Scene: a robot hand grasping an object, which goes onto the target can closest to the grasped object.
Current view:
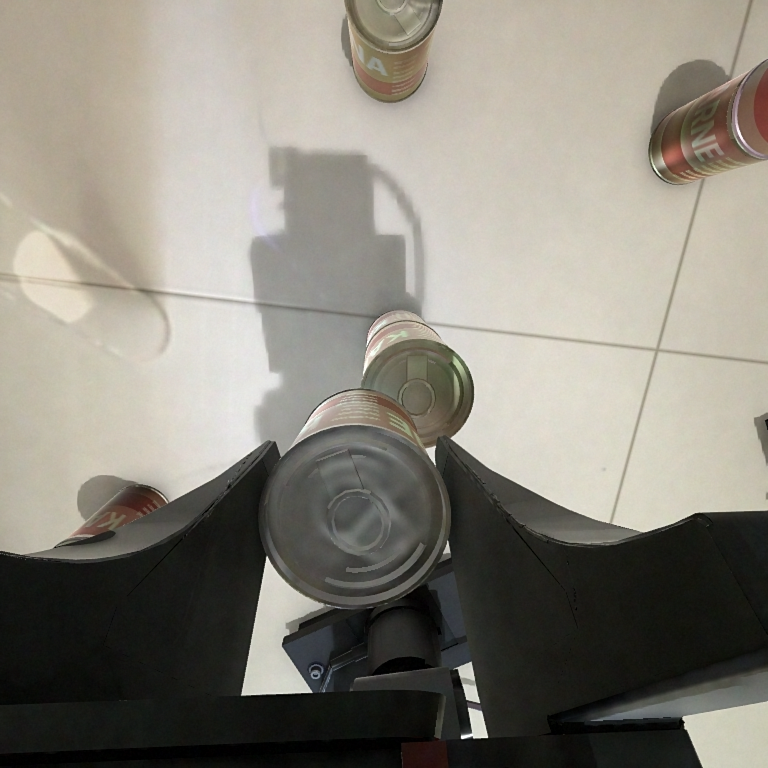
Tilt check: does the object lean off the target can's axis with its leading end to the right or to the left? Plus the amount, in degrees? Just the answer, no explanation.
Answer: 1° left
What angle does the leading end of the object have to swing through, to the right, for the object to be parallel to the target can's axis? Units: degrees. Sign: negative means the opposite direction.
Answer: 1
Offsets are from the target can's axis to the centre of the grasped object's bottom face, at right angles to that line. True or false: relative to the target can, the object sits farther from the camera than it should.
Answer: True
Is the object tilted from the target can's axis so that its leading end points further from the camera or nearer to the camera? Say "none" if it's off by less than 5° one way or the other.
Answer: Further
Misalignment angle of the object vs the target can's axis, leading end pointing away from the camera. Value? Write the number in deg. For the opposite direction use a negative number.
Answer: 7
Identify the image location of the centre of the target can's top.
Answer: (417, 396)
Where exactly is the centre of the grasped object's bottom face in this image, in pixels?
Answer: (360, 446)
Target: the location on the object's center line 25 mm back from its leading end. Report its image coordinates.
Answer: (358, 461)
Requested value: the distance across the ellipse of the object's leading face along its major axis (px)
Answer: 118
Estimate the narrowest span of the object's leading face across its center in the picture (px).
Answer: 114
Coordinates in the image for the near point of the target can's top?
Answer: (413, 338)
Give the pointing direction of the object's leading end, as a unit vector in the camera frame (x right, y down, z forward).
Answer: [-0.03, -0.12, 0.99]
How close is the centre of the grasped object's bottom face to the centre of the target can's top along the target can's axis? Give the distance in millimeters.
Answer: 10 mm
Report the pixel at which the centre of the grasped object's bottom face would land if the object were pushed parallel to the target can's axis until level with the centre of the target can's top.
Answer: (360, 438)
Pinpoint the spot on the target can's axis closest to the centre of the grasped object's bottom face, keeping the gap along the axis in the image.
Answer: (419, 402)
